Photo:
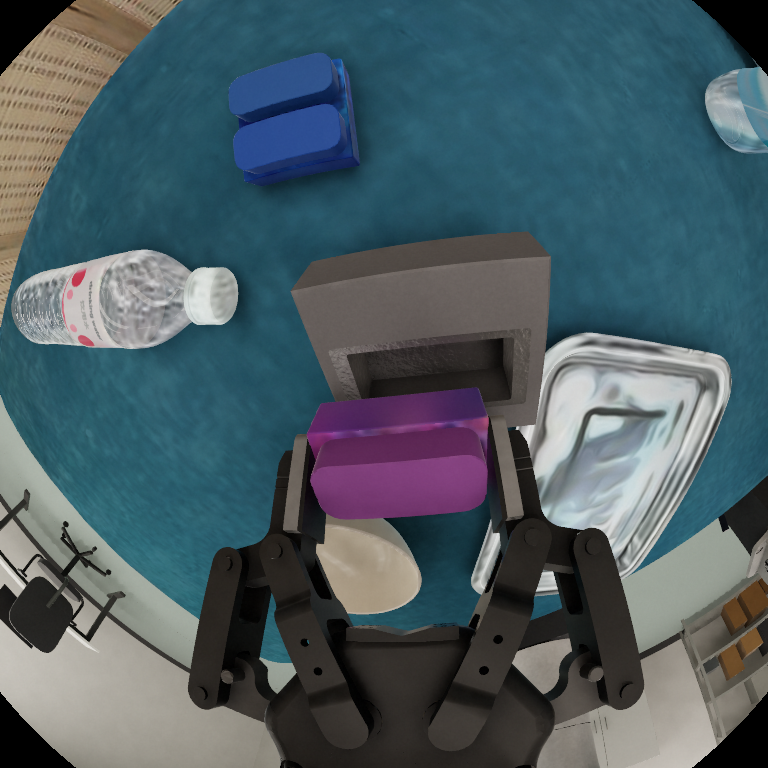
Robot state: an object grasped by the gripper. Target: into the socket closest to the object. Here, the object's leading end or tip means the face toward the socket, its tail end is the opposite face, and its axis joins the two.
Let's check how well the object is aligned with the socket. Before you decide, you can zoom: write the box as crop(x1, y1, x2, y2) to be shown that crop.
crop(250, 300, 580, 630)
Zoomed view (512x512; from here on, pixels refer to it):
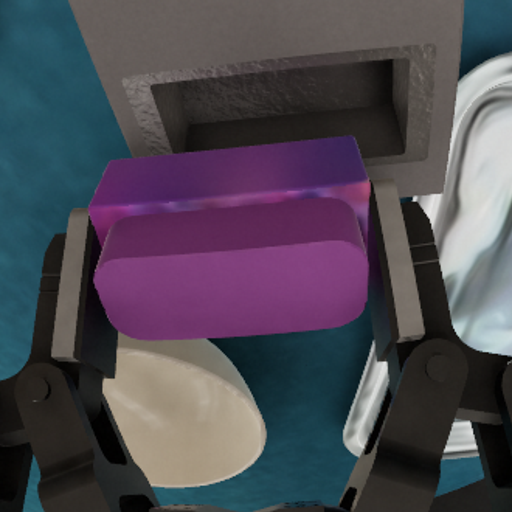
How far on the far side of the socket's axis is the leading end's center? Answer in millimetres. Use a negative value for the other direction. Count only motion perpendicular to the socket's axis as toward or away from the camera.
14.9
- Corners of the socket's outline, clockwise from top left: [148, 84], [409, 57], [405, 155], [180, 174]
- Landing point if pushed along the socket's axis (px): [239, 161]
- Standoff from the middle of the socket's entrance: 13.4 mm
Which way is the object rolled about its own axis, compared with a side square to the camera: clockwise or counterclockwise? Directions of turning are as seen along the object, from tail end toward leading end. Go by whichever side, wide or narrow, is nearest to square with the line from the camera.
Counterclockwise
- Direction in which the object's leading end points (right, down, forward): [0.05, -0.47, 0.88]
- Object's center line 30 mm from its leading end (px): [235, 278]
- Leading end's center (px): [236, 197]
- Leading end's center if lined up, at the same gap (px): [285, 158]
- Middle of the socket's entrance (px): [285, 121]
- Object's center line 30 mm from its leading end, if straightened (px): [227, 299]
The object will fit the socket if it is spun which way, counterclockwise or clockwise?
counterclockwise
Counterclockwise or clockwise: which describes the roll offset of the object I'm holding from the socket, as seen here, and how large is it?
Clockwise, 3°.
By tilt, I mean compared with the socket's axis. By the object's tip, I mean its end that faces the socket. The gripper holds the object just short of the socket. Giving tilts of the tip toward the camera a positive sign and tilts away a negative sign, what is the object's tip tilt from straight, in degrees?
-14°
